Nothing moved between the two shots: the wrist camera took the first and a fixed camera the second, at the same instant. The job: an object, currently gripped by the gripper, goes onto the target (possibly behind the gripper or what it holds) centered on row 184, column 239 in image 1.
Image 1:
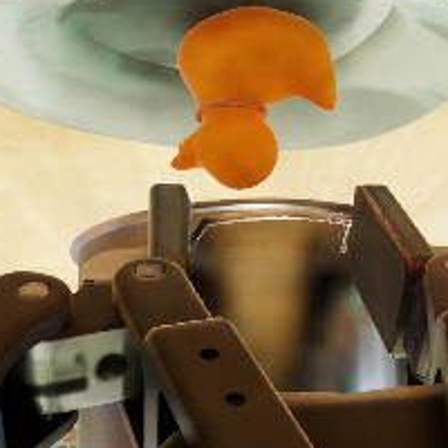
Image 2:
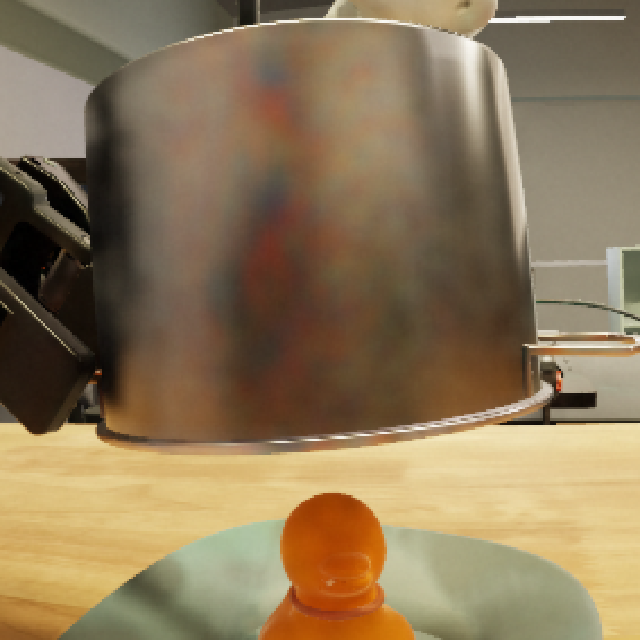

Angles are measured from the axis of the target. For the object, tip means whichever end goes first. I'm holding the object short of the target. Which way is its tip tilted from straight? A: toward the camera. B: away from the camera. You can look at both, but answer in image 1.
B
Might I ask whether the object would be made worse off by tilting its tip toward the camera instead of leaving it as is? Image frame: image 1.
No
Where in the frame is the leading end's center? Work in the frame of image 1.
(239, 250)
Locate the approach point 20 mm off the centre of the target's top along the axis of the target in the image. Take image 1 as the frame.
(240, 251)
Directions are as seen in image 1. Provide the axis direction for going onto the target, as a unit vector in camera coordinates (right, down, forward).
[0.02, -0.95, 0.33]
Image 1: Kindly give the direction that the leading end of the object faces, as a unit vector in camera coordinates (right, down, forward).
[-0.01, -0.92, 0.38]
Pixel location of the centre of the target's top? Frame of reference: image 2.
(330, 499)
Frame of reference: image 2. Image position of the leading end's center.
(323, 410)
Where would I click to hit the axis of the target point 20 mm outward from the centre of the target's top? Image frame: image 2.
(326, 409)
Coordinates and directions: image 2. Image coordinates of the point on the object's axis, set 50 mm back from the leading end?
(301, 177)
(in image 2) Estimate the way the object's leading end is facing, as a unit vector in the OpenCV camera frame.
[0.09, 0.99, 0.07]
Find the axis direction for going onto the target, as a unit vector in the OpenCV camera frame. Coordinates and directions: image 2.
[0.05, 0.99, 0.11]
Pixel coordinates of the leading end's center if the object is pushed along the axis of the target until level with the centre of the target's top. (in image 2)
(327, 499)
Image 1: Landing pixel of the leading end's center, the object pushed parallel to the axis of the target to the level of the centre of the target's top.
(238, 183)
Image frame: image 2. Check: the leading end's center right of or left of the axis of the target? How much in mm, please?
left, 0.5 mm
